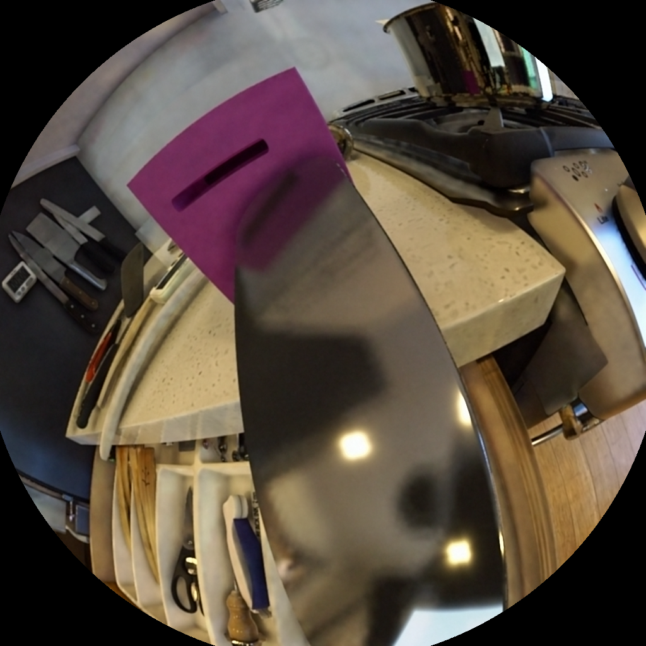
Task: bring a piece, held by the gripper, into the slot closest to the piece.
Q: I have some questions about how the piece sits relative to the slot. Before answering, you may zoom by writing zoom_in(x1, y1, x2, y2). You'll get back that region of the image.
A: zoom_in(100, 40, 480, 420)
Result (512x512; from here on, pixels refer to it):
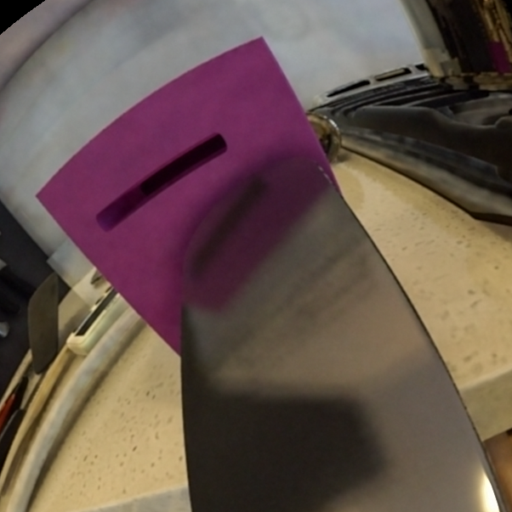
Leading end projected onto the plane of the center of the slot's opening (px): x=239, y=181
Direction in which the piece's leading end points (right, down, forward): [-0.21, -0.85, 0.48]
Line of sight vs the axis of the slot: 14°
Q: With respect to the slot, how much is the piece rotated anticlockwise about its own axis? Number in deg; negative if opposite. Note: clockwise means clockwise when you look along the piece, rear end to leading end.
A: 11
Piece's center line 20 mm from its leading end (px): x=250, y=244
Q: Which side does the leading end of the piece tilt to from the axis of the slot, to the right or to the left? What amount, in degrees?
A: 1° left
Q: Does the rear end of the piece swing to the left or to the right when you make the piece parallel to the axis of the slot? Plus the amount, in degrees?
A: 1° left
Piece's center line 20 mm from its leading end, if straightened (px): x=244, y=210
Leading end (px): x=239, y=186
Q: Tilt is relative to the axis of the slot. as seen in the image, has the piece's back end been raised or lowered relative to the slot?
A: it's been lowered.
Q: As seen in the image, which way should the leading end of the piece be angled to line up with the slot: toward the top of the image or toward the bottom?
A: bottom
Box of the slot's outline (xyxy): [97, 132, 225, 232]
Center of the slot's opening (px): x=156, y=182
